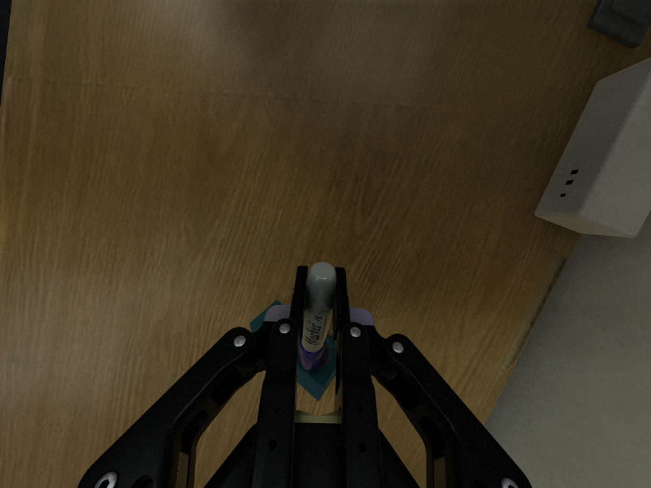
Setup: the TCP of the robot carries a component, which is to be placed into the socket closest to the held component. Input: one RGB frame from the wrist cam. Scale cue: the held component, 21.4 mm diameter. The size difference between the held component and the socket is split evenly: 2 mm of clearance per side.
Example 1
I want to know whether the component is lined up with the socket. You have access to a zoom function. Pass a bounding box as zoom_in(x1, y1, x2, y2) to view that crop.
zoom_in(260, 310, 380, 430)
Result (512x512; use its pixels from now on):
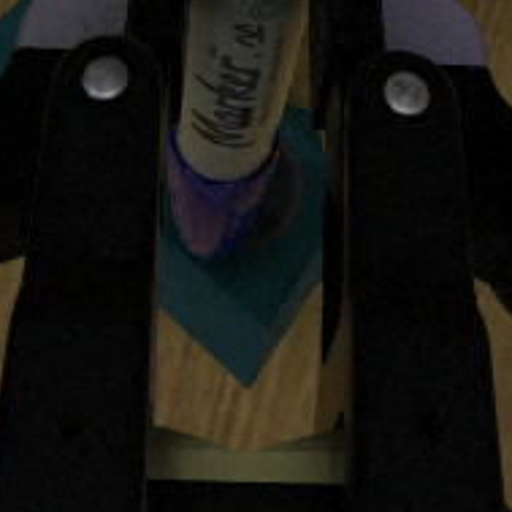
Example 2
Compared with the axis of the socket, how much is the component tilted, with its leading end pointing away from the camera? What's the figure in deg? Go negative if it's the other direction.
+1.9
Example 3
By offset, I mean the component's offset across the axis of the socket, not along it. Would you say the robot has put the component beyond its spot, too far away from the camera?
No
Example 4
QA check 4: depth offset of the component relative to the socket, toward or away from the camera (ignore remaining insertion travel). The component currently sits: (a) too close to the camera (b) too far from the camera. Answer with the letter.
a
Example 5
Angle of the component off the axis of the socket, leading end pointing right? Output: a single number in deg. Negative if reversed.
+0.1
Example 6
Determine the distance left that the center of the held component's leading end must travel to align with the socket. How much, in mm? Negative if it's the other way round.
-5.4
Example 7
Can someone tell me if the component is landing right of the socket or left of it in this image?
It's landing left of it.
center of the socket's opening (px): (242, 181)
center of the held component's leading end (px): (211, 221)
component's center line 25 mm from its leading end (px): (218, 173)
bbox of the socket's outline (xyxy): [189, 130, 295, 238]
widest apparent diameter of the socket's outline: 109 px
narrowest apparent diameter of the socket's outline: 105 px
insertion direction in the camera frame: [-0.11, 0.77, 0.63]
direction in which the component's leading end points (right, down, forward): [-0.10, 0.75, 0.65]
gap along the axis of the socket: 8.7 mm
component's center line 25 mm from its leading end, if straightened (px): (219, 169)
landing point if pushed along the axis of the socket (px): (209, 237)
